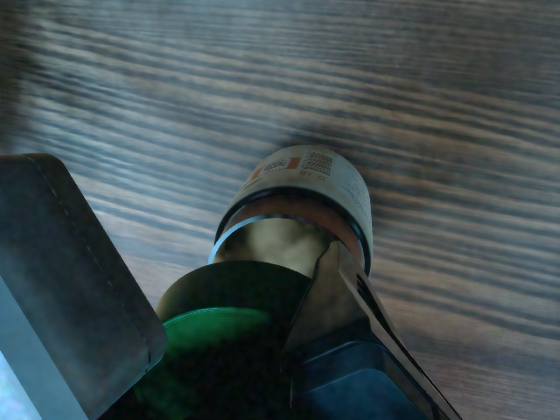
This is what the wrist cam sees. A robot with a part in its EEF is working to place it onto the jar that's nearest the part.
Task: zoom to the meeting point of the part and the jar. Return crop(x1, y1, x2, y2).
crop(130, 120, 430, 420)
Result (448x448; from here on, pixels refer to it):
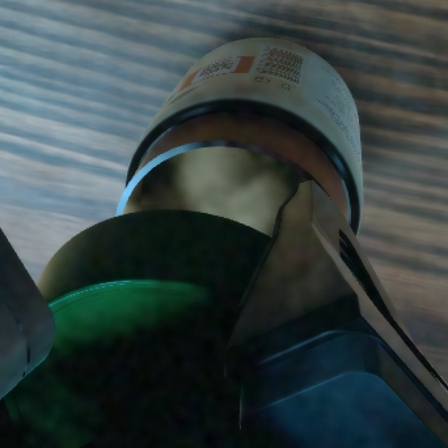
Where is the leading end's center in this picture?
[184, 335]
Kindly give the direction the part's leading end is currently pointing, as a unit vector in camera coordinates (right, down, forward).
[0.11, -0.48, 0.87]
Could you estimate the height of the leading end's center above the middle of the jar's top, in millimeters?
28.1 mm
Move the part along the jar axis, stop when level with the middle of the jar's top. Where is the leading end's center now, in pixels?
[208, 264]
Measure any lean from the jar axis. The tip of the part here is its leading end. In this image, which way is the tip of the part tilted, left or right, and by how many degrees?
Left, 5 degrees
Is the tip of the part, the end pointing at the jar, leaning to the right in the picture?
No
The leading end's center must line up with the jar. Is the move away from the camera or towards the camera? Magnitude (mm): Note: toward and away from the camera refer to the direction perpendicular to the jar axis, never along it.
towards, 6.5 mm
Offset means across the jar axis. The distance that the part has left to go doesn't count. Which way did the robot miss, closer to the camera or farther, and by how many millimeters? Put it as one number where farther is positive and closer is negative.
+6.5 mm
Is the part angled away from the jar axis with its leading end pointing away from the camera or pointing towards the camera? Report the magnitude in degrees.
towards, 4 degrees
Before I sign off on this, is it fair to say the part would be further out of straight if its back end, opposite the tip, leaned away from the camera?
Yes
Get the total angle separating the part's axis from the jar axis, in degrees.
7 degrees
